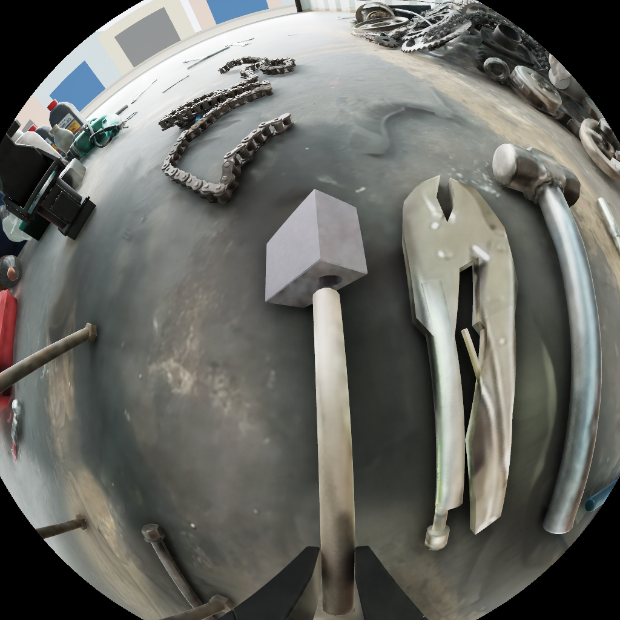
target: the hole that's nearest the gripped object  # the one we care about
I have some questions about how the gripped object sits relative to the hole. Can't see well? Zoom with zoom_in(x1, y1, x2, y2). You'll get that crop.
zoom_in(220, 220, 420, 420)
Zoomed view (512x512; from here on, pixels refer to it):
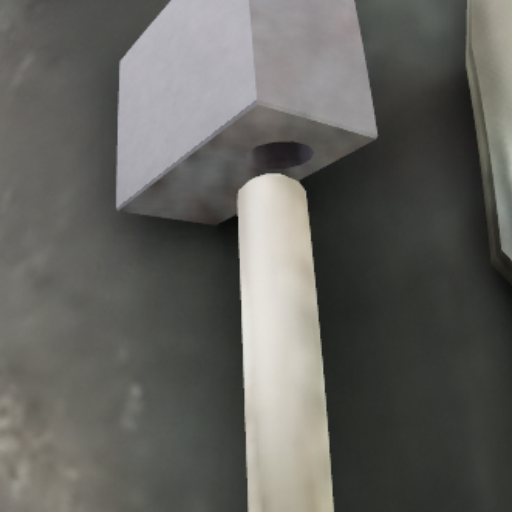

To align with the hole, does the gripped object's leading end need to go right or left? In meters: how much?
0.0018 m right

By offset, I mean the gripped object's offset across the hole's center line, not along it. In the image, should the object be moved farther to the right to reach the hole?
Yes

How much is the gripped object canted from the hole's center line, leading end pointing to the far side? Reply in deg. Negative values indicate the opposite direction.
13

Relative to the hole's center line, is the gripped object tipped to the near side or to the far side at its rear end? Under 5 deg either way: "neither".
Near side

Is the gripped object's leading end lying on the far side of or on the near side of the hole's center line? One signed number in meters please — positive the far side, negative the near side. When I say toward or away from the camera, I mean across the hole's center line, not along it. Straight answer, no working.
-0.0073

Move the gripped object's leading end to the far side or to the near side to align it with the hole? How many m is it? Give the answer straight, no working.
0.0073 m to the far side
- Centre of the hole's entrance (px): (279, 156)
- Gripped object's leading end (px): (270, 188)
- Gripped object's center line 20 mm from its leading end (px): (279, 315)
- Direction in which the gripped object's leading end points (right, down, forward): [-0.03, -0.86, 0.51]

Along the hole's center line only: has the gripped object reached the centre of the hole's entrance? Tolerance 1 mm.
No
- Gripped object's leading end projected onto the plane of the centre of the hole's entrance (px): (266, 137)
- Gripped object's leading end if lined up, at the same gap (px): (283, 204)
